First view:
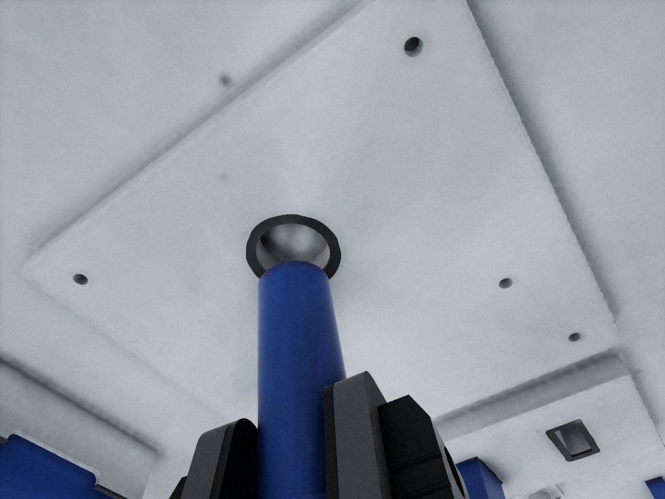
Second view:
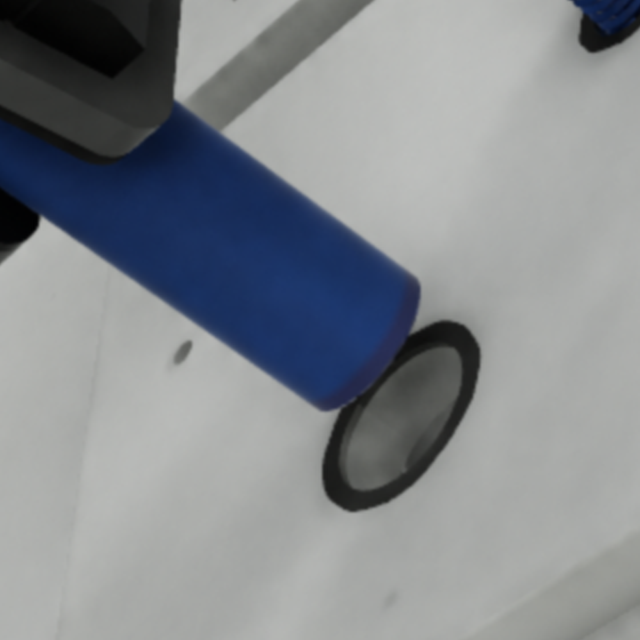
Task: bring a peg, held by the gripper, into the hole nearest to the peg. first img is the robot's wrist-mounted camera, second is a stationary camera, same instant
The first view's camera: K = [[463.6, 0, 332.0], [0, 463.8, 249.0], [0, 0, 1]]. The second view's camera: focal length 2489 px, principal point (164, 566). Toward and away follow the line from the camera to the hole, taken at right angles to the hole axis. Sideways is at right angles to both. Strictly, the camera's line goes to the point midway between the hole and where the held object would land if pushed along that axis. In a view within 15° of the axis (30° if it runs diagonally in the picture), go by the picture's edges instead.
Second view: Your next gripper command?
Swing the peg's tail end 7° nearer to the camera, pivoting on its leading end. Shift the peg 3.8 mm toward the bottom of the picture and 1.8 mm nearer to the camera. Then slide it straight in.
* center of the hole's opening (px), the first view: (292, 254)
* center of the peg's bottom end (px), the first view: (293, 286)
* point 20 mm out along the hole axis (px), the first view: (287, 315)
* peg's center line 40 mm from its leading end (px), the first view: (310, 458)
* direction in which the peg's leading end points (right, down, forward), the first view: [-0.13, -0.62, 0.78]
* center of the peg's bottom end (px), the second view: (369, 345)
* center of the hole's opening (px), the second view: (399, 415)
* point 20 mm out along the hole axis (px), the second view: (251, 308)
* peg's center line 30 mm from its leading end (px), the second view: (128, 170)
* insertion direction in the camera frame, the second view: [0.75, 0.49, 0.45]
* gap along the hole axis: 6.4 mm
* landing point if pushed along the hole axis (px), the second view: (415, 379)
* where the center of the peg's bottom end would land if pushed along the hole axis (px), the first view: (295, 268)

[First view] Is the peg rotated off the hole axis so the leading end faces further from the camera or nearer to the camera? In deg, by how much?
nearer, 1°
